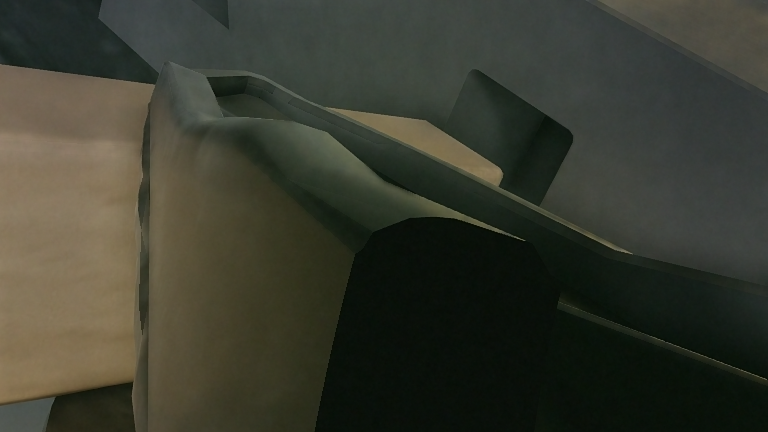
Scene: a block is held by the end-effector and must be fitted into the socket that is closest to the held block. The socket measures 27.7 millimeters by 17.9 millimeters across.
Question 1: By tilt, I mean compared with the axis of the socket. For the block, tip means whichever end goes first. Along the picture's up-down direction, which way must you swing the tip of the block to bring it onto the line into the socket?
Upward
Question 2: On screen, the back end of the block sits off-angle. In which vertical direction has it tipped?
Up
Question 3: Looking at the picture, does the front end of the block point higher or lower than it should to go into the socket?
lower
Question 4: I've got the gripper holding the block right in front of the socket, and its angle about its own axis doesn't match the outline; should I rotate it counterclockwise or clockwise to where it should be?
Rotate it 4° clockwise.
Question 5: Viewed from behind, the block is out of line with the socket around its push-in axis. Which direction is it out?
Counterclockwise
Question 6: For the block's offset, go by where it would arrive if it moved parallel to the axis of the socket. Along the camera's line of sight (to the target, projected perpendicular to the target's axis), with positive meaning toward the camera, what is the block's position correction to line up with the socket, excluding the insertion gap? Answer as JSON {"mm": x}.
{"mm": 6}
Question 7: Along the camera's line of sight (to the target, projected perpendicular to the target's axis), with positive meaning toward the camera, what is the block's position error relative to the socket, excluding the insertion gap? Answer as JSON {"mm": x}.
{"mm": -6}
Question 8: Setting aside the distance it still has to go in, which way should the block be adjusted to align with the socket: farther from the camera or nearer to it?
Nearer
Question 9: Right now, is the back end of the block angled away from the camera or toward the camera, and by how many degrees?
Toward the camera, 2 degrees
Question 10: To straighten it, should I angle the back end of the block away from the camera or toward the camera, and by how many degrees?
Away from the camera, 2 degrees
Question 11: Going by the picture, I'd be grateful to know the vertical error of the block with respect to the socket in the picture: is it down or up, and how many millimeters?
Down, 4 mm
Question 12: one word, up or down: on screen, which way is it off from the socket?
down
